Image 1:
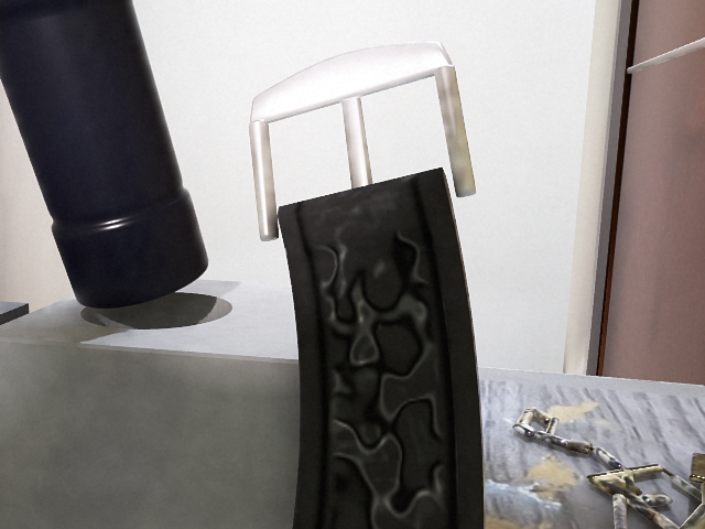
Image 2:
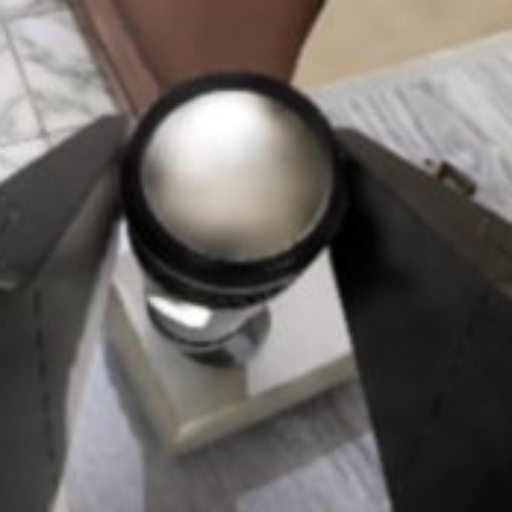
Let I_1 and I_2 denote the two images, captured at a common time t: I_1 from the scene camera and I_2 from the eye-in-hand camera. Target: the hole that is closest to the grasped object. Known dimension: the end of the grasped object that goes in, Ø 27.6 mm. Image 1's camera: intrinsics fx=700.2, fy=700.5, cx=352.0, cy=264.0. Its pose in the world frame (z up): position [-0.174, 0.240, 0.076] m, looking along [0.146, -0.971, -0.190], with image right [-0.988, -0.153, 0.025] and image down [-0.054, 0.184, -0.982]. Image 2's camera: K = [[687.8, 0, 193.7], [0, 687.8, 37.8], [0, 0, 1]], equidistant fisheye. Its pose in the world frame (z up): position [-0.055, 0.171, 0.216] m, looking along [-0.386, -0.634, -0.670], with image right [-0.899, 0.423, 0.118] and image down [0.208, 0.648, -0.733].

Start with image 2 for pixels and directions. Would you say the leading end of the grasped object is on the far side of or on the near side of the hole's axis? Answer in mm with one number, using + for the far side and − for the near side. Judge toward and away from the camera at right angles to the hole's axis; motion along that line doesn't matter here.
0
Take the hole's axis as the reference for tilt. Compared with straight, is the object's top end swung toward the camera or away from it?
The top end is swung toward the camera.
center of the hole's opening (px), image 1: [158, 308]
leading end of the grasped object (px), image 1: [144, 280]
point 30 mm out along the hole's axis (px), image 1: [154, 159]
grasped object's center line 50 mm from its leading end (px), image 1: [65, 33]
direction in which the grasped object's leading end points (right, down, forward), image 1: [0.18, 0.91, 0.37]
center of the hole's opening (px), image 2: [218, 317]
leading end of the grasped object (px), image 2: [197, 303]
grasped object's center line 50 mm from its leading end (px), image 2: [209, 261]
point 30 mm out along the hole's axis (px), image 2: [236, 267]
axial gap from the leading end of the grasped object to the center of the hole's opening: 5 mm
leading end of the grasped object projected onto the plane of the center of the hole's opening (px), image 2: [194, 310]
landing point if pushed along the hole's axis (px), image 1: [145, 302]
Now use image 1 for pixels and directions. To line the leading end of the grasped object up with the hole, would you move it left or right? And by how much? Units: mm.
right, 3 mm
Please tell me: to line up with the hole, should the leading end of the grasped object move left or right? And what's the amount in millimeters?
right, 3 mm
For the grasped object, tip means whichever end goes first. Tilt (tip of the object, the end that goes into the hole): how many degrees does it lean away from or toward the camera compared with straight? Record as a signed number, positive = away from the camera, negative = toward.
7°
